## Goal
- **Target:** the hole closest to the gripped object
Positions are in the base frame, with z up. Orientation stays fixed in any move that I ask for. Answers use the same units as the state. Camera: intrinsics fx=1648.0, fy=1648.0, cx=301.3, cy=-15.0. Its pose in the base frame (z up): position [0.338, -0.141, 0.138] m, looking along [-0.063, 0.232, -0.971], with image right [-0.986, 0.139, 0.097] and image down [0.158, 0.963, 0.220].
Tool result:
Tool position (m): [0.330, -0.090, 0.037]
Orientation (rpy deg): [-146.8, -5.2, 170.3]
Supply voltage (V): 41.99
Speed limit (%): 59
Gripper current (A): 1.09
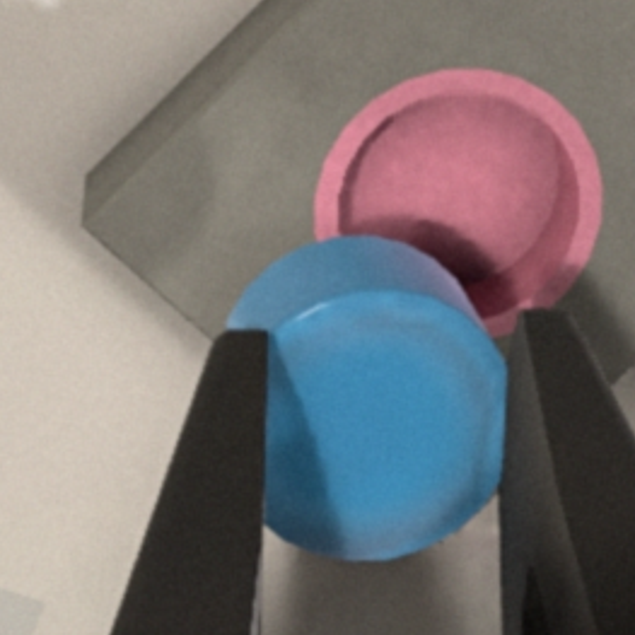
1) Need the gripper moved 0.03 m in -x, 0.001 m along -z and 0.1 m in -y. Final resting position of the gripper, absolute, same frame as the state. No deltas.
[0.300, -0.190, 0.036]
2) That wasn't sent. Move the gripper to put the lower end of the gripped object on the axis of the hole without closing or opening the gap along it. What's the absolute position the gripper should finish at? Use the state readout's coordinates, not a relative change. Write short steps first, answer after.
Now at [0.330, -0.090, 0.037]
Move by [-0.012, -0.004, 0.000]
x: 0.330 - 0.012 = 0.318
y: -0.090 - 0.004 = -0.094
z: 0.037 + 0.000 = 0.037
Final answer: [0.318, -0.094, 0.037]
